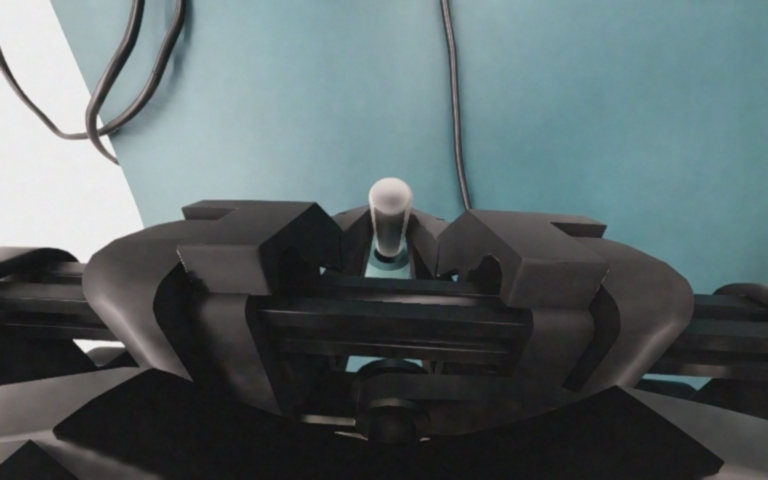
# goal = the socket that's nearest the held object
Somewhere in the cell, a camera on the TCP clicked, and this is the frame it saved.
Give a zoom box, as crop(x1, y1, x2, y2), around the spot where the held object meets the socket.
crop(330, 160, 480, 310)
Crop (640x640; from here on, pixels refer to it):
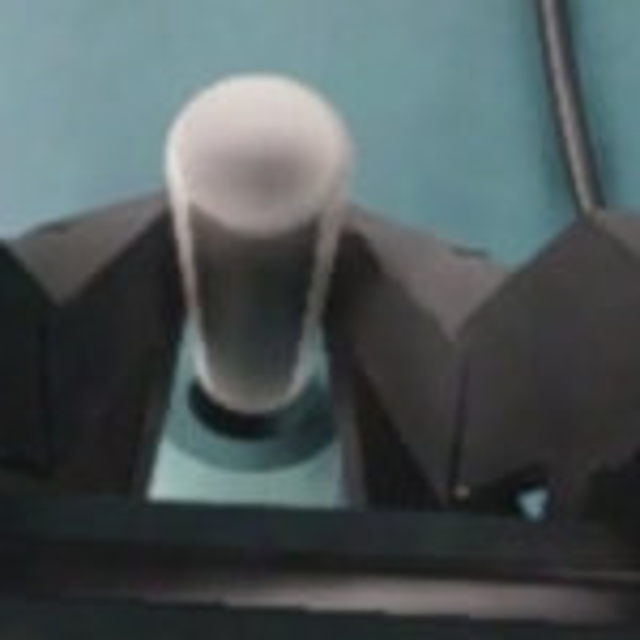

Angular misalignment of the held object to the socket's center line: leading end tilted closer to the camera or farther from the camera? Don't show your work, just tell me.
Farther

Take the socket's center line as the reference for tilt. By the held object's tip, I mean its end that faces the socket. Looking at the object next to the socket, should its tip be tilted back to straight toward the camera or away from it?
Its tip should be tilted back toward the camera.

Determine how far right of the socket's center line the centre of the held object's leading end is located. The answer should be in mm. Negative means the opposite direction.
0

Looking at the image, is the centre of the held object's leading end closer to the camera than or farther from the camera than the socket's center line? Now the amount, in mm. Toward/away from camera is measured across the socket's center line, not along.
0 mm
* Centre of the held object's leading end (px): (253, 362)
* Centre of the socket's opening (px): (248, 396)
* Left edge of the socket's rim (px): (187, 392)
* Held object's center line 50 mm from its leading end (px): (263, 195)
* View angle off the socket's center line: 44°
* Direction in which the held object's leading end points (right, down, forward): [0.00, 0.33, 0.94]
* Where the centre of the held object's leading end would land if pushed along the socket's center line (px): (250, 395)
